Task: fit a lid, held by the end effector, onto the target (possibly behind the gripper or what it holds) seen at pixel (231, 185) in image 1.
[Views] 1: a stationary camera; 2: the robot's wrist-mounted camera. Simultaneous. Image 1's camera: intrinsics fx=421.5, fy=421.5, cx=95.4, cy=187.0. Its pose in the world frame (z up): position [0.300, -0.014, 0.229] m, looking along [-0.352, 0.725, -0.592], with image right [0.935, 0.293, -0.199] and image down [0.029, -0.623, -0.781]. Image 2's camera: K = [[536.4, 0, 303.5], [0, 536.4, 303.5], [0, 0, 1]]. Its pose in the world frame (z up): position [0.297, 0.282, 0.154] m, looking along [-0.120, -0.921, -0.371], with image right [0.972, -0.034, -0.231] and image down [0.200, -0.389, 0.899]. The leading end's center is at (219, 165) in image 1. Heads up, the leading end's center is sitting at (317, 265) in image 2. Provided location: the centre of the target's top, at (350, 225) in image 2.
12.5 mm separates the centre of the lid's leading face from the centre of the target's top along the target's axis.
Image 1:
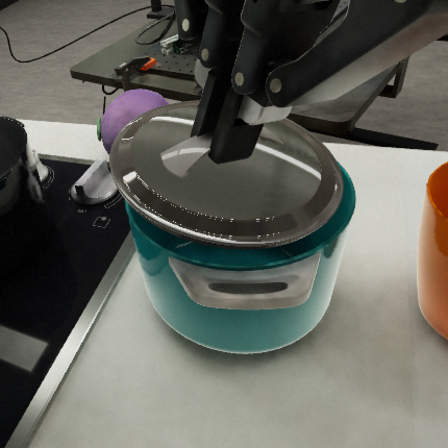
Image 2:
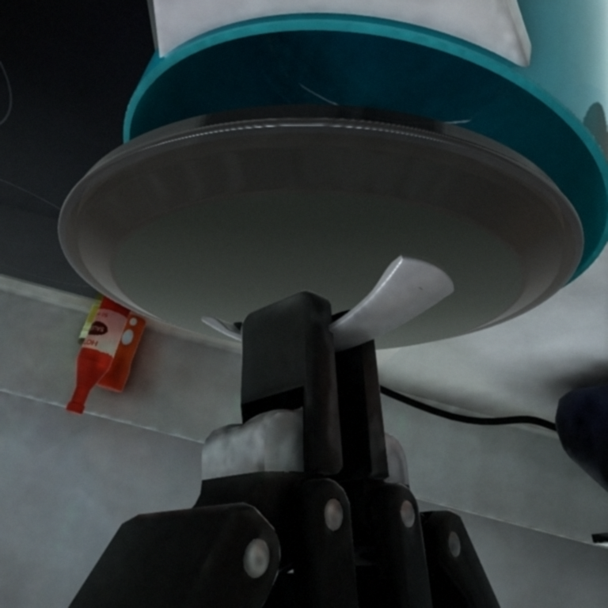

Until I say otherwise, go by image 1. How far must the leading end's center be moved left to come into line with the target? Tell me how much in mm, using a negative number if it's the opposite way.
-6
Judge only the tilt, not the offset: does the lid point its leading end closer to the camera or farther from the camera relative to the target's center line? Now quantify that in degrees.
farther, 3 degrees
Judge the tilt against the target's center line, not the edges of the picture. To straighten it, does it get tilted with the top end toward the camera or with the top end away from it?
Top away
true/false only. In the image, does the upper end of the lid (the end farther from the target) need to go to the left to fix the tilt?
true
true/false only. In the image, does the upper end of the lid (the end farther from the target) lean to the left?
false
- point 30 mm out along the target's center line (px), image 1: (230, 136)
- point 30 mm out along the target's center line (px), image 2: (324, 337)
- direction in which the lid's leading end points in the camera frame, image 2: [0.04, -0.93, 0.35]
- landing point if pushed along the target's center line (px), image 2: (328, 221)
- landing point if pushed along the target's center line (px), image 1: (220, 184)
